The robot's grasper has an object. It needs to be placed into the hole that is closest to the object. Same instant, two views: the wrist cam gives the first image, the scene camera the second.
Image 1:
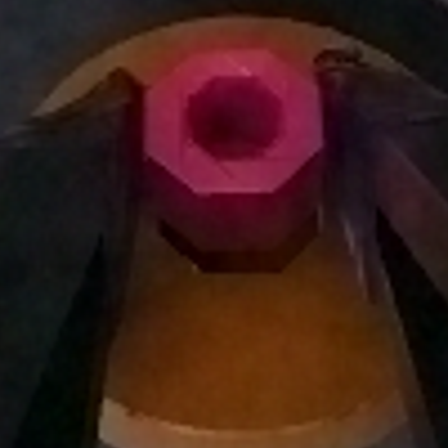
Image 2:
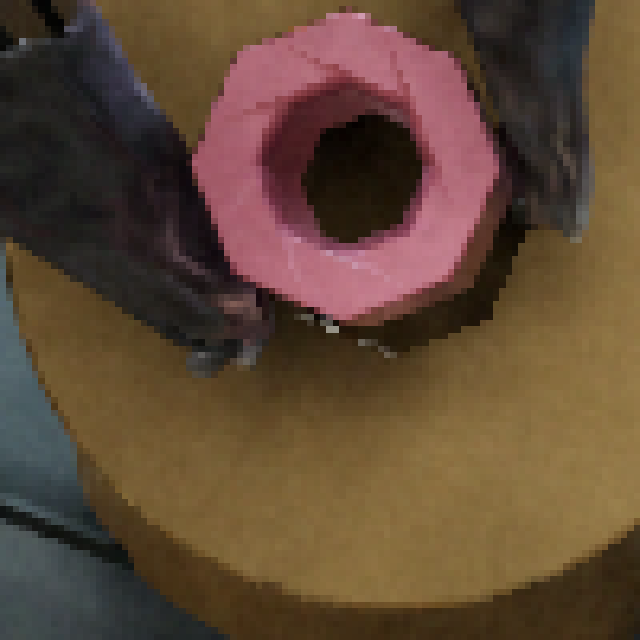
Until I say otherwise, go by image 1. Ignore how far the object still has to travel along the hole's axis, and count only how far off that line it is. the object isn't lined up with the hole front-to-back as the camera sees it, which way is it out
forward, toward the camera
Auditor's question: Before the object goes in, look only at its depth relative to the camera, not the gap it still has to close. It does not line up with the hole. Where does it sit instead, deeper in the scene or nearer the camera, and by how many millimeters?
Nearer the camera, 1.8 mm
